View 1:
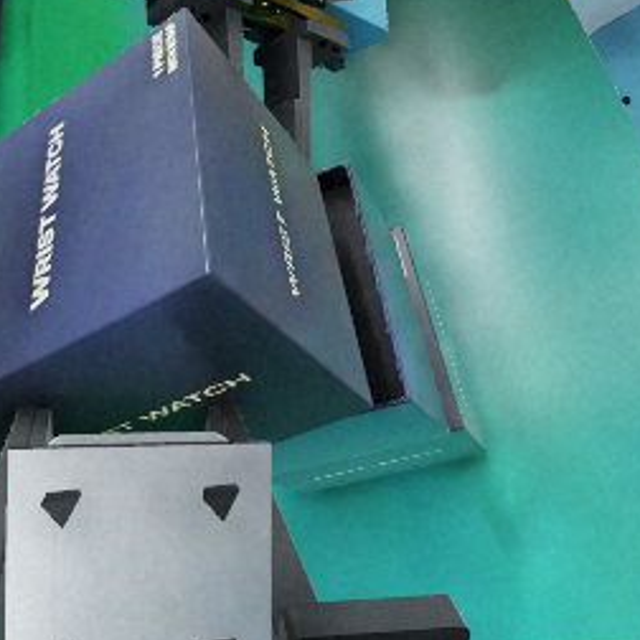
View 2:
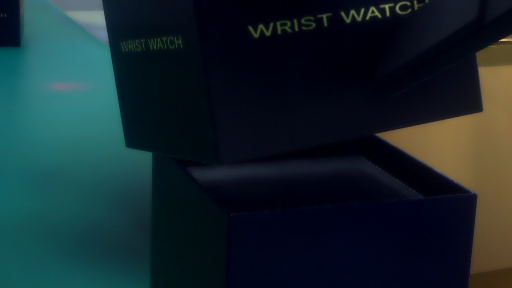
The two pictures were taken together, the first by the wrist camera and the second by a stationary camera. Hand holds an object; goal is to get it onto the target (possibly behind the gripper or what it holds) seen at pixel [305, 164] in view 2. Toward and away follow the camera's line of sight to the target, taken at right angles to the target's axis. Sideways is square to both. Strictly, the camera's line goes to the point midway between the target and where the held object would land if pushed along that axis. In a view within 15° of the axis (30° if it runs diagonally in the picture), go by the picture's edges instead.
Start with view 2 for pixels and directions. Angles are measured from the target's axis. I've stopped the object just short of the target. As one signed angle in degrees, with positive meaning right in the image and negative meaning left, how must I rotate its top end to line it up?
11°

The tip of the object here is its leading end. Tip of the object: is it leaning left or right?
Right.

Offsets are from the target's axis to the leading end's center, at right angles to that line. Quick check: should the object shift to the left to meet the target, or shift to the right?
It should shift to the right.

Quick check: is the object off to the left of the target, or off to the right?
It's off to the left.

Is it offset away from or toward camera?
Toward

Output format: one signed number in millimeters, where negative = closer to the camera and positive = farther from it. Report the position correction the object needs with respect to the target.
12

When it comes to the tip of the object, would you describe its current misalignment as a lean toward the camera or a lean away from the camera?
Toward

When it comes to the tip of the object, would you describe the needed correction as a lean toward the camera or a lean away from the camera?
Away
